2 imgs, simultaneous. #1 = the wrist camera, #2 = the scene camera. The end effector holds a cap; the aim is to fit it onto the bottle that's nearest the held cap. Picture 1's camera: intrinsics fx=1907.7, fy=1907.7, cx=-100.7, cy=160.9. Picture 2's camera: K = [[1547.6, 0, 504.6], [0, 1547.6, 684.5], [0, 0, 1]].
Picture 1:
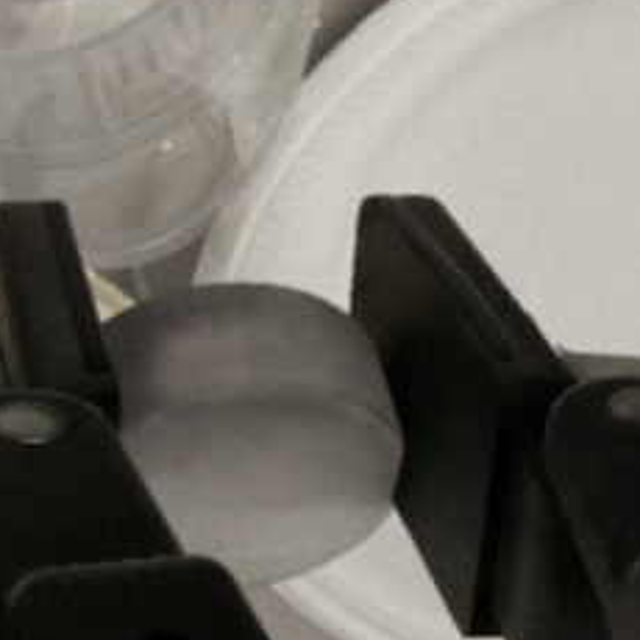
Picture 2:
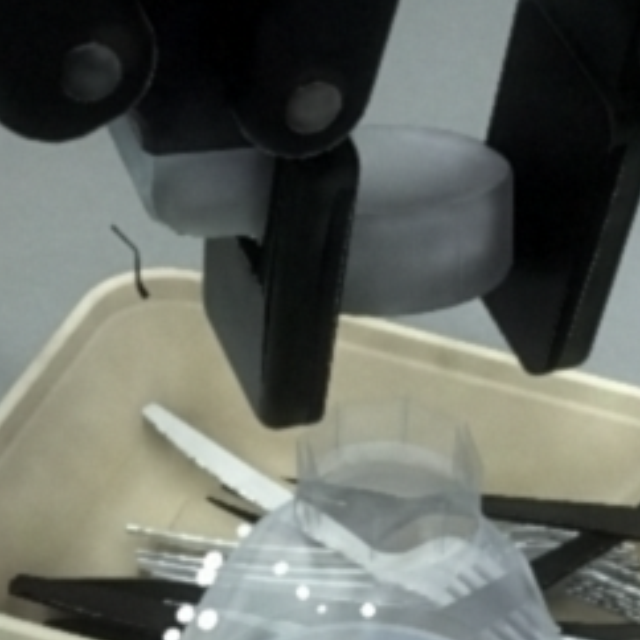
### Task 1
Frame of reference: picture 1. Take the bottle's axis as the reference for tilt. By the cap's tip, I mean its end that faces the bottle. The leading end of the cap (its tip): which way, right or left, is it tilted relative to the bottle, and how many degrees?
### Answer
Right, 4°

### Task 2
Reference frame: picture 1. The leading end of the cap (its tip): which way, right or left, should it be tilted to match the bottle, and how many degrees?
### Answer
Left, 4°

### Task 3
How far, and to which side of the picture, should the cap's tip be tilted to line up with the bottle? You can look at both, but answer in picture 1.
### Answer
4° to the left

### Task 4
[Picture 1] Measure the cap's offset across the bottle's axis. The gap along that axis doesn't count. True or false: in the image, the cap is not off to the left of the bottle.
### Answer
True

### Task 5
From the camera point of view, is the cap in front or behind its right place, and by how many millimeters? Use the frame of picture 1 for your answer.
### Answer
Behind, 1.6 mm

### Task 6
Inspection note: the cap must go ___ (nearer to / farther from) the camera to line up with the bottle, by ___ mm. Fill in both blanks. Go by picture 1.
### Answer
Nearer to, 1.6 mm

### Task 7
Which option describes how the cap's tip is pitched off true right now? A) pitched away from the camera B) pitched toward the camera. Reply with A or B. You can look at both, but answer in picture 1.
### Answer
B
